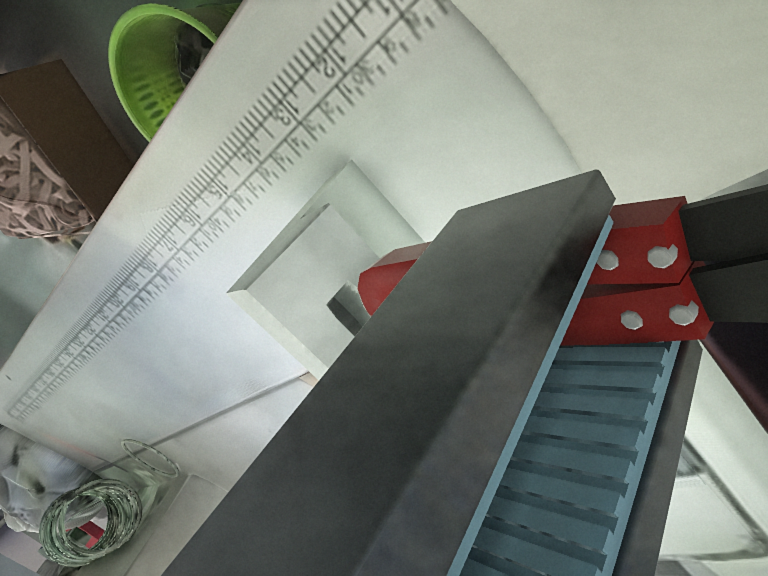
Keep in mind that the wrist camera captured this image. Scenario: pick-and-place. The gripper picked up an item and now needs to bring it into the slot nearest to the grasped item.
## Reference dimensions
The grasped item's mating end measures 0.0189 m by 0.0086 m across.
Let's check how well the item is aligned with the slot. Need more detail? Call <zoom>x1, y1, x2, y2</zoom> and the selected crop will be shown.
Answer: <zoom>270, 0, 720, 450</zoom>
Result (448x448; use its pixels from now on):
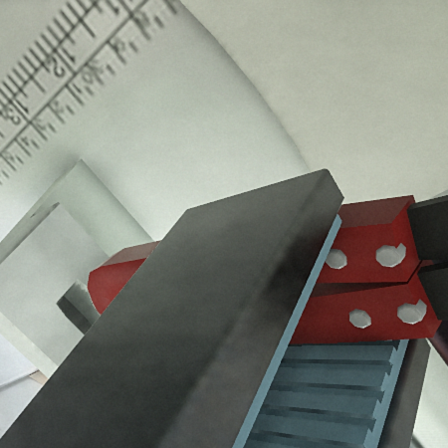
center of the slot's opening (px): (93, 318)
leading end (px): (106, 297)
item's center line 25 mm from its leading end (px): (184, 290)
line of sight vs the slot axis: 24 deg
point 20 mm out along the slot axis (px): (131, 319)
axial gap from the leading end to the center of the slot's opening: 11.8 mm
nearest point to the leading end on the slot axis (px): (114, 318)
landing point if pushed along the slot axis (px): (86, 299)
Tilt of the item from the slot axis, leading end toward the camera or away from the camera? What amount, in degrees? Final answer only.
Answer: 11 deg toward
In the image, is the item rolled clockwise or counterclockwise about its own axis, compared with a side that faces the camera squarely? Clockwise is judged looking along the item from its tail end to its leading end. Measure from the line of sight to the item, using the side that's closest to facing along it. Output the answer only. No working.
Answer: counterclockwise
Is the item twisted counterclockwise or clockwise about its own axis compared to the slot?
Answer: clockwise
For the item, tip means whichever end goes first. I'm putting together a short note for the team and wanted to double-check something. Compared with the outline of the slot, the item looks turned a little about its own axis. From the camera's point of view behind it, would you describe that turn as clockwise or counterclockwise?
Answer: Clockwise
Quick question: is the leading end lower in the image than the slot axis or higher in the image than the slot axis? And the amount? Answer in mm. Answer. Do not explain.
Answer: 4.8 mm higher
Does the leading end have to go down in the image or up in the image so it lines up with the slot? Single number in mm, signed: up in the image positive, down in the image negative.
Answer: -4.8
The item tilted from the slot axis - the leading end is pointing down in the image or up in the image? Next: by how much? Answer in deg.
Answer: 2 deg down
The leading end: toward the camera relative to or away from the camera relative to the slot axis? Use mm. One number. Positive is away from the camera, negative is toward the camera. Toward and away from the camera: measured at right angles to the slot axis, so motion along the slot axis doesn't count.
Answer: -2.0
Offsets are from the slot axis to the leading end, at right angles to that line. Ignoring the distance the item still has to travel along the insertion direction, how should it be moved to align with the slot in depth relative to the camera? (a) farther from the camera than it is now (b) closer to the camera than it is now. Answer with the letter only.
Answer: a
